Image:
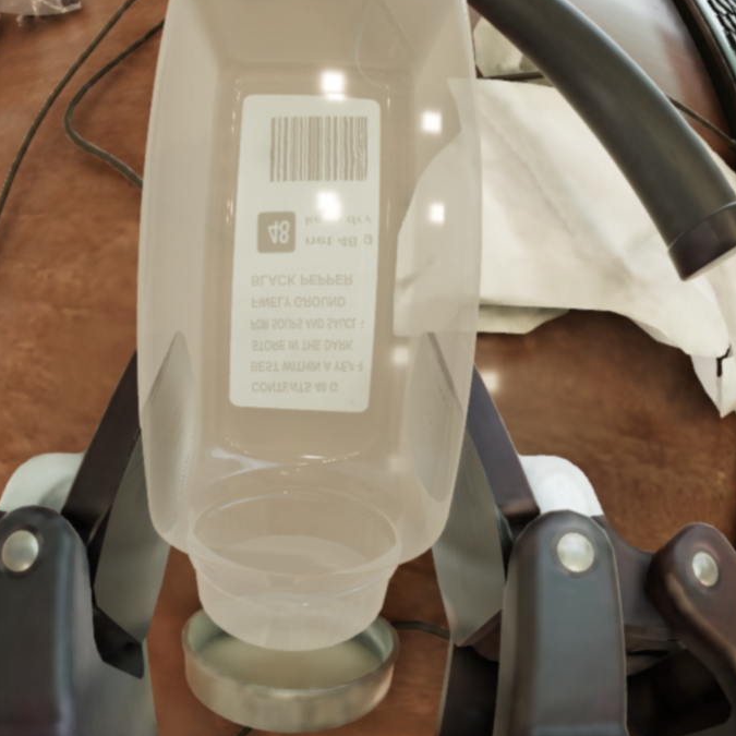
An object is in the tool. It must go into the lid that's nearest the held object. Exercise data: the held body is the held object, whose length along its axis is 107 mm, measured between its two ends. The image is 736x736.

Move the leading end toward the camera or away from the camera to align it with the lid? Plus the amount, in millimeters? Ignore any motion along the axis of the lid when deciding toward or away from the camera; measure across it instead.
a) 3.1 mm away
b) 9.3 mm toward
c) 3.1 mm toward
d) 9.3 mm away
a

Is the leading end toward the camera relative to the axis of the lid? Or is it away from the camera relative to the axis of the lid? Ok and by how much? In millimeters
Toward, 3.1 mm

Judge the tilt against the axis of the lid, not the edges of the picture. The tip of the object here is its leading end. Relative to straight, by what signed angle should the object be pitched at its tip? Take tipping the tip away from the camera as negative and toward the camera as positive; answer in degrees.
+18°

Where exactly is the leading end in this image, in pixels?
(292, 584)

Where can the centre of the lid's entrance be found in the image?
(291, 633)

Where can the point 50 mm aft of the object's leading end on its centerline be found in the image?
(305, 323)

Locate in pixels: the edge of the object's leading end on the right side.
(384, 586)

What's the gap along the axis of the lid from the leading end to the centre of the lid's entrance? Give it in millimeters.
12.8 mm

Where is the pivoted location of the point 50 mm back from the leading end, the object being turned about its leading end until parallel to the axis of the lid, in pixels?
(304, 330)

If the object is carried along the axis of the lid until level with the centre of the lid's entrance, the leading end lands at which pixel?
(288, 640)

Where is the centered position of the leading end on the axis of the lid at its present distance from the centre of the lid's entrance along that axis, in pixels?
(294, 579)

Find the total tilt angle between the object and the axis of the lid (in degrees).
18 degrees
